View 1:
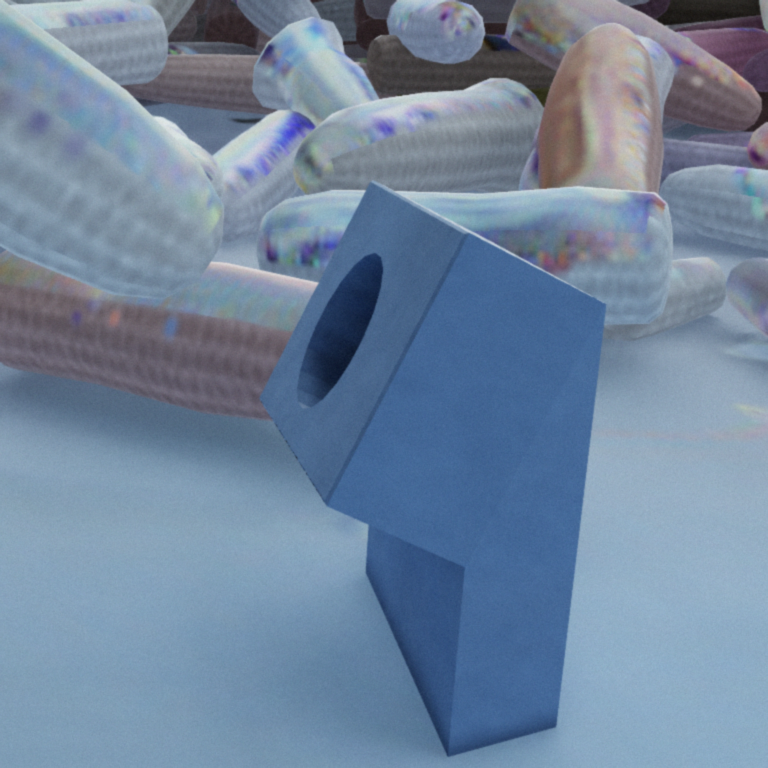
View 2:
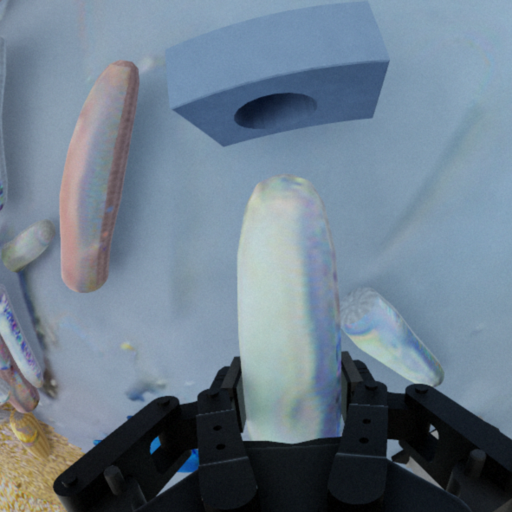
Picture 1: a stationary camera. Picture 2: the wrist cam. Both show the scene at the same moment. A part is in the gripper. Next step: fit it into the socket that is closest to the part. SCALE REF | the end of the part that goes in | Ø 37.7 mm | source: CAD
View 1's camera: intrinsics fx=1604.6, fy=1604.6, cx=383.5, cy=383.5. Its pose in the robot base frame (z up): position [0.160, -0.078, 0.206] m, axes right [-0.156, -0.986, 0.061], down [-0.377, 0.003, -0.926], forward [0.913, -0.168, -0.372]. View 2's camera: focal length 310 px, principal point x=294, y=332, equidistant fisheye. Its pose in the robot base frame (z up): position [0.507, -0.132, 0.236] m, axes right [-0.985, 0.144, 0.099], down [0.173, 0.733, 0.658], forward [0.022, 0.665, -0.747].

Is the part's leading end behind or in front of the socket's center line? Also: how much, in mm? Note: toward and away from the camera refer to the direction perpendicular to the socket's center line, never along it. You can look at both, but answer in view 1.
Behind, 2.0 mm
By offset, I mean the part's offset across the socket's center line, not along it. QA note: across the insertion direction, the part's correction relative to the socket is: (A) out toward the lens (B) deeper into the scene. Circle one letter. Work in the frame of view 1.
A
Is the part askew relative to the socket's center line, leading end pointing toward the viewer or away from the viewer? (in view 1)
Toward
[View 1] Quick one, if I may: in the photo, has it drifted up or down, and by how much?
Up, 1.0 mm
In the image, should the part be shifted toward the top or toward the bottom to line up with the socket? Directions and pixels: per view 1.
Toward the bottom
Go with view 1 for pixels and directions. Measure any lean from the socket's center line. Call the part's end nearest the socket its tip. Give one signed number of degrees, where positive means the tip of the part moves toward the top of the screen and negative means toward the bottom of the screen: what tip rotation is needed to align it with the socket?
8
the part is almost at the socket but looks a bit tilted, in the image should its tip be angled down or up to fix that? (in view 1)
its tip should be angled up.
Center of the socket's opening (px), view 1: x=338, y=330
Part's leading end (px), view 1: x=207, y=262
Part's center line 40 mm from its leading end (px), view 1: x=53, y=160
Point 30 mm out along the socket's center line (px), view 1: x=221, y=273
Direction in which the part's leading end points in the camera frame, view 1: [0.81, 0.54, 0.22]
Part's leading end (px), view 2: x=283, y=177
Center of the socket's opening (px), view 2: x=275, y=112
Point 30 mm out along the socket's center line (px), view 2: x=287, y=169
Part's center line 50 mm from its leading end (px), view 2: x=288, y=287
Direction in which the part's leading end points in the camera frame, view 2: [-0.05, -0.99, -0.16]
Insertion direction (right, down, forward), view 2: [-0.17, -0.95, -0.27]
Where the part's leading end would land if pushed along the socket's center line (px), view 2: x=271, y=113
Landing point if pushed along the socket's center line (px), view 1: x=338, y=325
